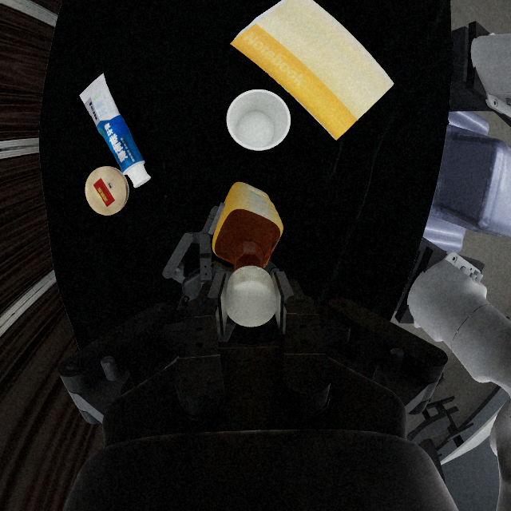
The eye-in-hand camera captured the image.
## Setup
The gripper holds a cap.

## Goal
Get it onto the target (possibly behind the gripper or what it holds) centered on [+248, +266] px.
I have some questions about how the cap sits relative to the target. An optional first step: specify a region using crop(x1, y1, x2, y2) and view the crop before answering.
crop(200, 220, 320, 340)
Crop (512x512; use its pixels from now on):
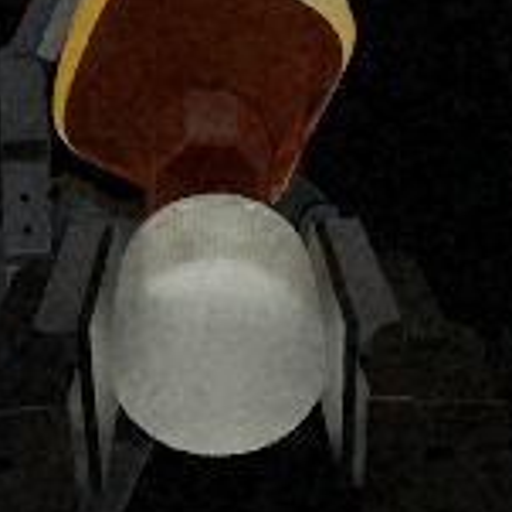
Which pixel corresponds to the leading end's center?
(216, 285)
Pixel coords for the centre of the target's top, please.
(209, 195)
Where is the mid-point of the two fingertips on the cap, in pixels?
(216, 303)
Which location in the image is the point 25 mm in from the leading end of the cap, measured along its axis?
(218, 363)
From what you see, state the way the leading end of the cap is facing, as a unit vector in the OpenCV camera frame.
[-0.03, -0.28, 0.96]
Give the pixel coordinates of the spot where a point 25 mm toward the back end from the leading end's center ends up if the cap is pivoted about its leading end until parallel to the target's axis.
(222, 386)
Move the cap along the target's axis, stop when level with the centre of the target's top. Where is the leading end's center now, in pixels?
(210, 194)
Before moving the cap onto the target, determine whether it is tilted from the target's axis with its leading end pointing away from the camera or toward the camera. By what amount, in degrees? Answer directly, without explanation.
Away, 8.0°
